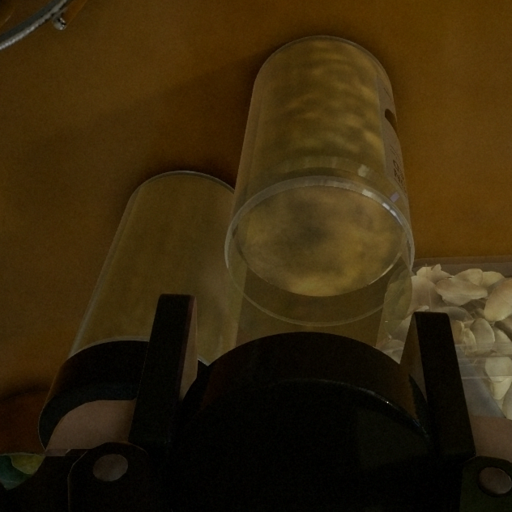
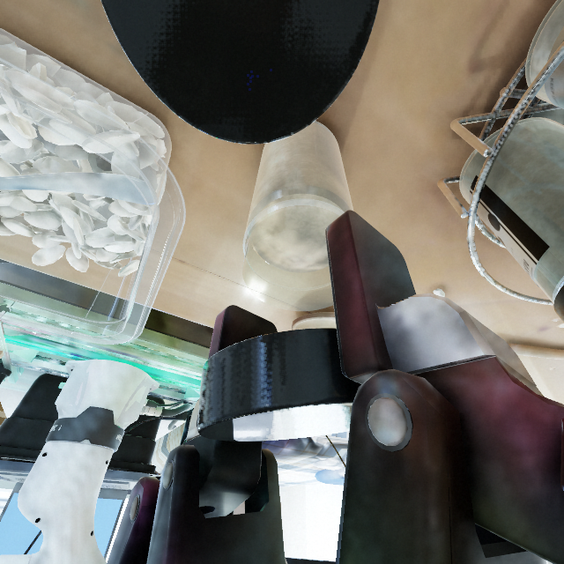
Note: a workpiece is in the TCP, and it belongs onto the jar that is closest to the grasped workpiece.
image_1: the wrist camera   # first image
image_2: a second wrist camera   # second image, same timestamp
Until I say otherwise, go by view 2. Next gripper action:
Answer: Swing the workpiece's rear end 7° left and 7° toward the camera, pivoting on its leading end. Move the workpiece 1.1 mm right and 3.1 mm away from the camera. Then slide it straight on.
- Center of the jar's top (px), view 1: (319, 294)
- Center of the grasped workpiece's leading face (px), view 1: (305, 434)
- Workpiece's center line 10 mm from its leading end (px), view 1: (303, 477)
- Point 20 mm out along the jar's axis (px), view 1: (316, 367)
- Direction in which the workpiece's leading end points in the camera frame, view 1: [-0.05, -0.43, 0.90]
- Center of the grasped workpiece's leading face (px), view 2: (297, 368)
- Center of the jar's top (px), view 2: (300, 277)
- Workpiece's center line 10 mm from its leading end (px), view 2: (302, 414)
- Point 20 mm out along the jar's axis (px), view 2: (301, 328)
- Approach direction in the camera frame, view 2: [0.04, -0.74, 0.67]
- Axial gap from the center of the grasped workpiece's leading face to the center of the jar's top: 33.3 mm
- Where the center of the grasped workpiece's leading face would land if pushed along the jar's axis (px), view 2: (297, 270)
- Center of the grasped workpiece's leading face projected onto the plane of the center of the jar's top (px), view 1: (311, 304)
